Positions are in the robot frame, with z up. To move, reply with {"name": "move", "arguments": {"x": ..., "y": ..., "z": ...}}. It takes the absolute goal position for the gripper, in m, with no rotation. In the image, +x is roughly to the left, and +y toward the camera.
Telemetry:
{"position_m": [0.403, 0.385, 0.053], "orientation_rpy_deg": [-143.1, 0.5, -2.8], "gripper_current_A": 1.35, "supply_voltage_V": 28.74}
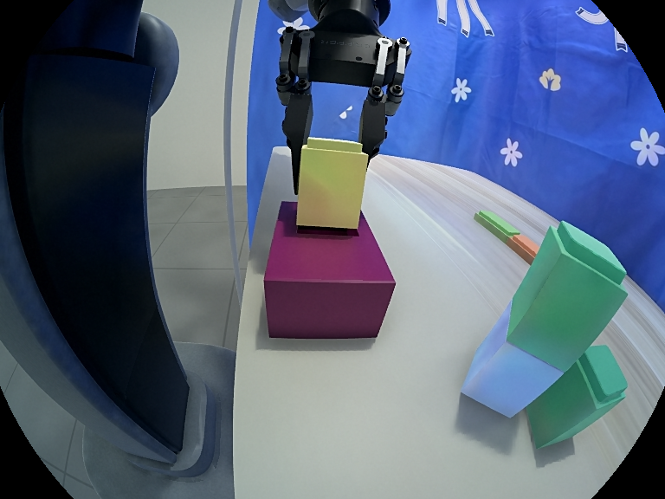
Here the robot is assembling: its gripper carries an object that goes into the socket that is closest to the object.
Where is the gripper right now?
[0.403, 0.385, 0.053]
